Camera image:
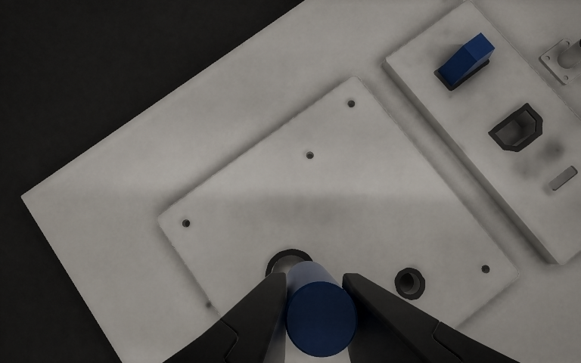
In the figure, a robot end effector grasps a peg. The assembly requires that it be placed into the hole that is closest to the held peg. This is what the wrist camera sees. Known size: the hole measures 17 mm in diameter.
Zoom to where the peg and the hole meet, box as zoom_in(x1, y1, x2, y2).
zoom_in(240, 233, 370, 363)
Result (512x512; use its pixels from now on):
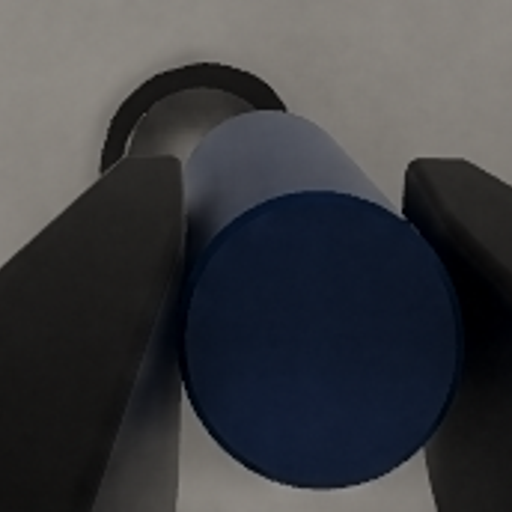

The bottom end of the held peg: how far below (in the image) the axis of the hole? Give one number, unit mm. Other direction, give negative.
0.9

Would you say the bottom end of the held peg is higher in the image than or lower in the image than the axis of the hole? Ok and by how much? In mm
Lower, 0.9 mm

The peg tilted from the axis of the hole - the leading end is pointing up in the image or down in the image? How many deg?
Up, 4°

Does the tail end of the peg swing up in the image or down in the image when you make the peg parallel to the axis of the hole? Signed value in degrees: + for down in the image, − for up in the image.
-4
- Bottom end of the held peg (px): [268, 202]
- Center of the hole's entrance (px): [202, 169]
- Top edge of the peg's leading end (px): [267, 109]
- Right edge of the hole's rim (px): [283, 169]
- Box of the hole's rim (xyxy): [122, 88, 282, 252]
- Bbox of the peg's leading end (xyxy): [177, 109, 358, 296]
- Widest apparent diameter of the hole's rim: 165 px
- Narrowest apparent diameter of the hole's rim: 159 px
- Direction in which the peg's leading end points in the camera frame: [-0.02, 0.11, 0.99]
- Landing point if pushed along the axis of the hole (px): [263, 177]
